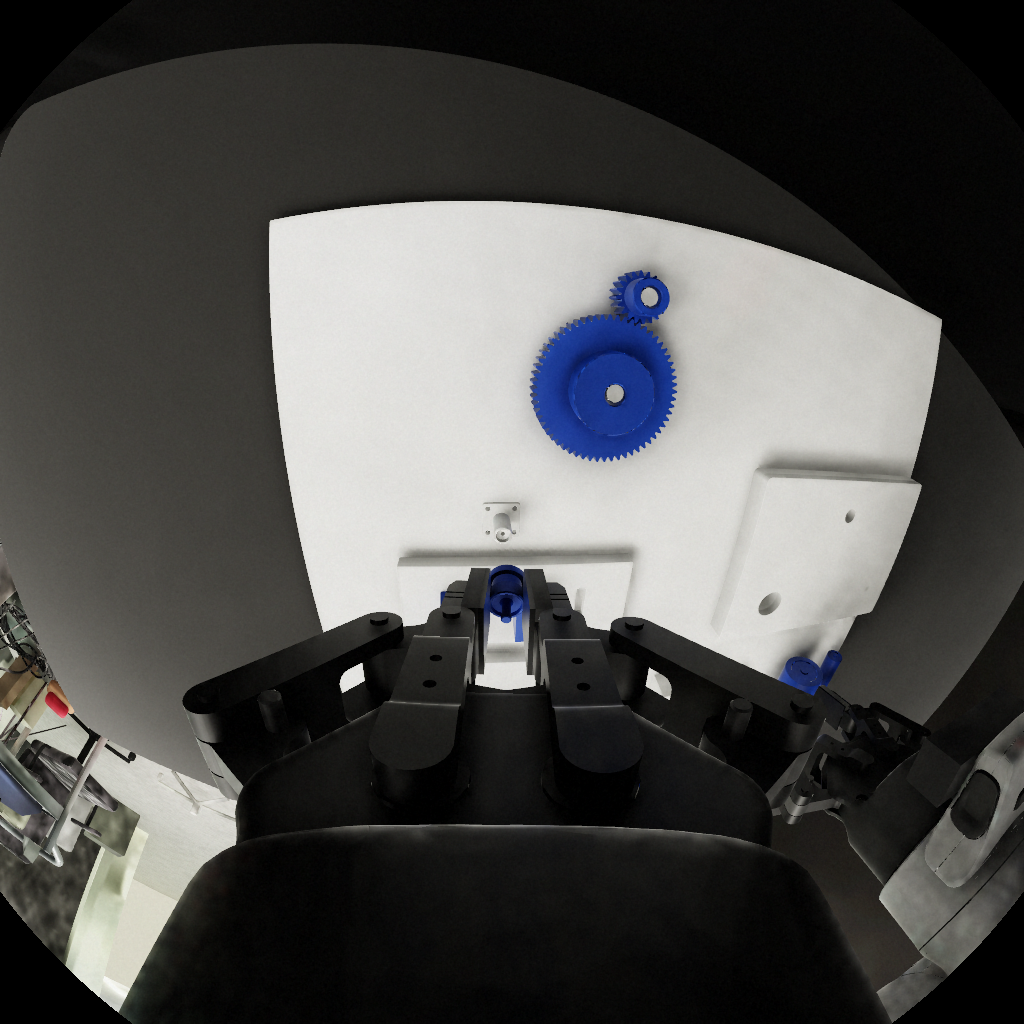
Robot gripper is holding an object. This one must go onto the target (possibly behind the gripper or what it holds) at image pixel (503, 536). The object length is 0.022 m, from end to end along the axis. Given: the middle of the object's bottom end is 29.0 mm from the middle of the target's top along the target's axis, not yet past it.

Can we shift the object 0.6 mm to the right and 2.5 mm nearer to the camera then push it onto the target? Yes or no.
No. Swing the object's tail end 5.0° to the right and 4.4° nearer to the camera, pivoting on its leading end. Then make that move, and push it straight on.

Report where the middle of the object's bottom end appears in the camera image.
x=506, y=578

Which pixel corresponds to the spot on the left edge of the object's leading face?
x=487, y=579

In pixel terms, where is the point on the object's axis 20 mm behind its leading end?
x=506, y=615

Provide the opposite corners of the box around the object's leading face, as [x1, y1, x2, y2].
[487, 563, 525, 592]

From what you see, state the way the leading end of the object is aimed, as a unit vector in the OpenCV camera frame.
[0.00, -0.51, 0.86]

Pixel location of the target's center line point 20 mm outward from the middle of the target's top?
x=506, y=560

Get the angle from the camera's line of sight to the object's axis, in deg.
39.4°

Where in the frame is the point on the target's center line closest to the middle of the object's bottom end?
x=507, y=573

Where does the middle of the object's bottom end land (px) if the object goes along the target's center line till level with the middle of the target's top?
x=502, y=541

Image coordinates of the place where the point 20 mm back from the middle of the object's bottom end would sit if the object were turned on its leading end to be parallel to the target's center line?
x=510, y=611
